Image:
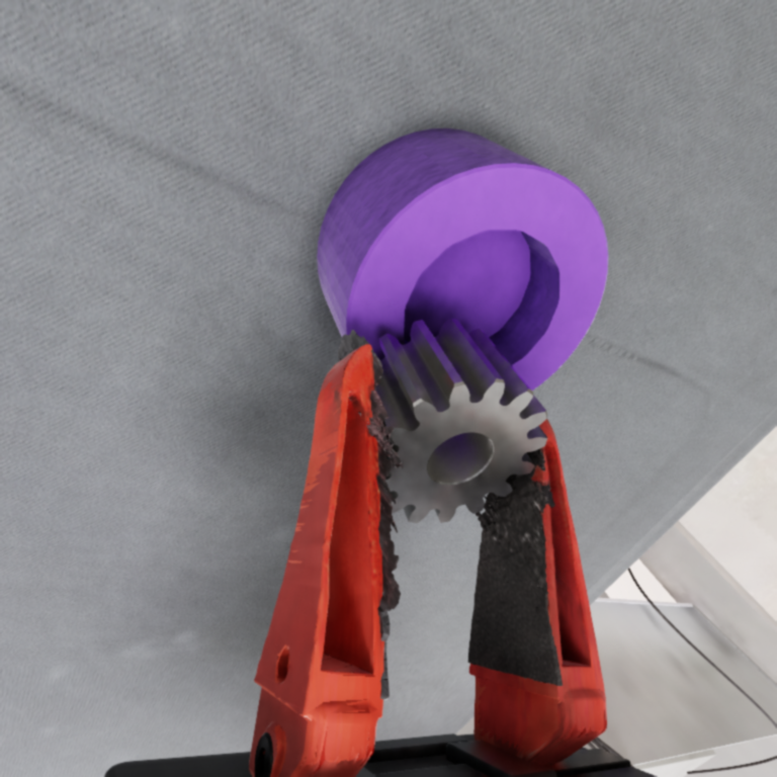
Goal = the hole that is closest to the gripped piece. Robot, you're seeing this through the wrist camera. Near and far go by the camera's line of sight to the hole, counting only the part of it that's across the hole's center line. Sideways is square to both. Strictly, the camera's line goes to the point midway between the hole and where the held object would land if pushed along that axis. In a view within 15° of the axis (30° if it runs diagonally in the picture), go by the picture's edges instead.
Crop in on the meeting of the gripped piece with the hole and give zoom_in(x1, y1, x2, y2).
zoom_in(210, 100, 640, 530)
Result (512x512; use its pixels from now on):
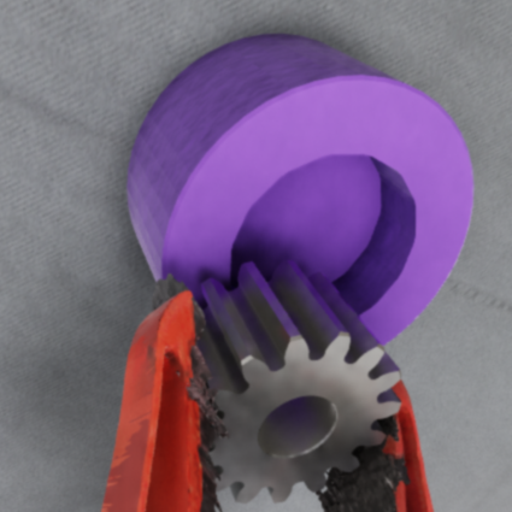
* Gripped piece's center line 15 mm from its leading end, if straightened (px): (278, 390)
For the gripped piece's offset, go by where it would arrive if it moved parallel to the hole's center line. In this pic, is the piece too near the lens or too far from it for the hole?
Too far
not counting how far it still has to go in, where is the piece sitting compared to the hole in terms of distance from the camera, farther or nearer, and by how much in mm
farther, 4 mm
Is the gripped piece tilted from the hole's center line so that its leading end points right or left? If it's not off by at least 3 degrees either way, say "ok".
ok
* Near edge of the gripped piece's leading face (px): (199, 282)
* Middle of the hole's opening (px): (325, 252)
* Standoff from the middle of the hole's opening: 6 mm
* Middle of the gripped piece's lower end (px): (253, 345)
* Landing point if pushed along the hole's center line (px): (243, 329)
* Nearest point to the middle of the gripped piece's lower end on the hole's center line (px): (338, 267)
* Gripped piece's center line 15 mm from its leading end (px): (277, 390)
